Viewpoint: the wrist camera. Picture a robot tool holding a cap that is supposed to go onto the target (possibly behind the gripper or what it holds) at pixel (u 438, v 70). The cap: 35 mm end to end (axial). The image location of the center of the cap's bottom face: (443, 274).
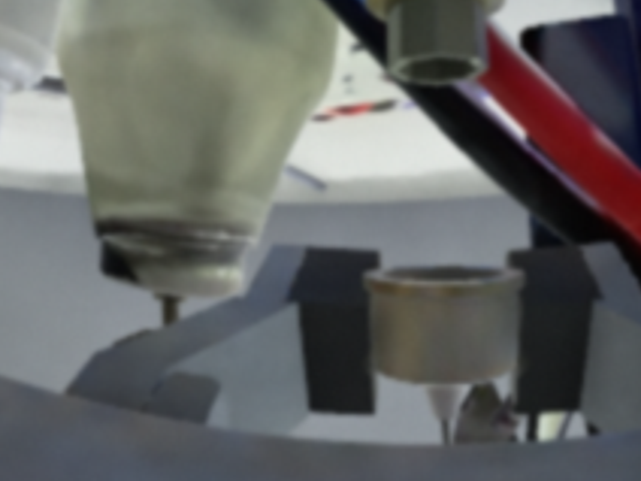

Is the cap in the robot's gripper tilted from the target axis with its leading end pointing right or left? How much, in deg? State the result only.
right, 1 degree
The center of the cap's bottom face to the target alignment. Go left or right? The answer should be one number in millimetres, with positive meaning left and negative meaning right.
0
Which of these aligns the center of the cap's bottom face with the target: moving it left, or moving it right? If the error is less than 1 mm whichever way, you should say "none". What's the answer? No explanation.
none
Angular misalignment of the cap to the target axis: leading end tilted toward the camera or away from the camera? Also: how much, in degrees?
toward, 7 degrees
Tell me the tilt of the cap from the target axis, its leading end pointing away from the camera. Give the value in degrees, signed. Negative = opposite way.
-7
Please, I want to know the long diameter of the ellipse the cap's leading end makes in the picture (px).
161 px
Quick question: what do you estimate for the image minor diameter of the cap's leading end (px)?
19 px
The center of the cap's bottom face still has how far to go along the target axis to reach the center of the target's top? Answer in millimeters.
28 mm
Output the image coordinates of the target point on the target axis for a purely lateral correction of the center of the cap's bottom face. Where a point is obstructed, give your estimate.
(445, 274)
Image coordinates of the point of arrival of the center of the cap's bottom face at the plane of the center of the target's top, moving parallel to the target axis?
(436, 65)
